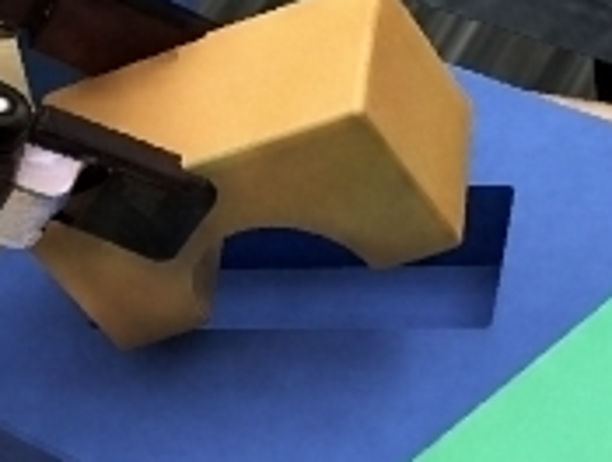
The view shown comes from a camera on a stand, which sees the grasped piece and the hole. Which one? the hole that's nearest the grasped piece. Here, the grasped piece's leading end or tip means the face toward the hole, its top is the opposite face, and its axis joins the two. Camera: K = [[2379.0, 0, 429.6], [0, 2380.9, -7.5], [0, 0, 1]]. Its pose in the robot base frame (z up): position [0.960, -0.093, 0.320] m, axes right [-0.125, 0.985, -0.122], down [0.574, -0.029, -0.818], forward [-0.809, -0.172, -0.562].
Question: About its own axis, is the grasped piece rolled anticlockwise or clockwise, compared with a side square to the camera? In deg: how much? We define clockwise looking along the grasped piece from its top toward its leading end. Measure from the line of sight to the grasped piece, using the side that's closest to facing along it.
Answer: 32 degrees clockwise
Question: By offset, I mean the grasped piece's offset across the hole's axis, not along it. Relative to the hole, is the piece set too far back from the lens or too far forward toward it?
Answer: Too far forward toward the lens, 9 mm.
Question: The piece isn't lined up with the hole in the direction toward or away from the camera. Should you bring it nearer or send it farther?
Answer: Farther
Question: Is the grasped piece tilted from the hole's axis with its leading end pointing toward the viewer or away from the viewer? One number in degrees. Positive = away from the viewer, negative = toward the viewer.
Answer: 1
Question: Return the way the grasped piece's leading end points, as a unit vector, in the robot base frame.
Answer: [-0.12, 0.34, -0.93]
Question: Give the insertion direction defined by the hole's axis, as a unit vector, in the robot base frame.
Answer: [0.00, 0.00, -1.00]
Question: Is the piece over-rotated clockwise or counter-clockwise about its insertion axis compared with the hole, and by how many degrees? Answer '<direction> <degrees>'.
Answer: counter-clockwise 2
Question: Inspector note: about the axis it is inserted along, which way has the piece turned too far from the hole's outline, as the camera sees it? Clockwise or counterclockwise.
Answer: counterclockwise
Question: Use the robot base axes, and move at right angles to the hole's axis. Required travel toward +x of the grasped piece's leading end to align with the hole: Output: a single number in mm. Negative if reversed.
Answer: -9
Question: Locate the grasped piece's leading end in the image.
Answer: (299, 230)
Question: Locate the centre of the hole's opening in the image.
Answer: (305, 256)
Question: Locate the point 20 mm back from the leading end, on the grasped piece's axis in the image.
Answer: (247, 165)
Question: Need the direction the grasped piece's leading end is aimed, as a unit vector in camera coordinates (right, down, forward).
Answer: [0.46, 0.69, 0.56]
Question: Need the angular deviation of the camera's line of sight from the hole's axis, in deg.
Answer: 50
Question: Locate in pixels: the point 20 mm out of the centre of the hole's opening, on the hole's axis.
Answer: (290, 180)
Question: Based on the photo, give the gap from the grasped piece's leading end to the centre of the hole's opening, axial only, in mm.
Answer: 14
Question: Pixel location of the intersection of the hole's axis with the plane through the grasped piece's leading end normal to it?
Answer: (294, 201)
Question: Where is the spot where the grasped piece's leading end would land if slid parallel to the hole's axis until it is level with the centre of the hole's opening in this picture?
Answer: (310, 285)
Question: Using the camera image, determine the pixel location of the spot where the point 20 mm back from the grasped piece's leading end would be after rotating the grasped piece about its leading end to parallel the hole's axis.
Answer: (283, 151)
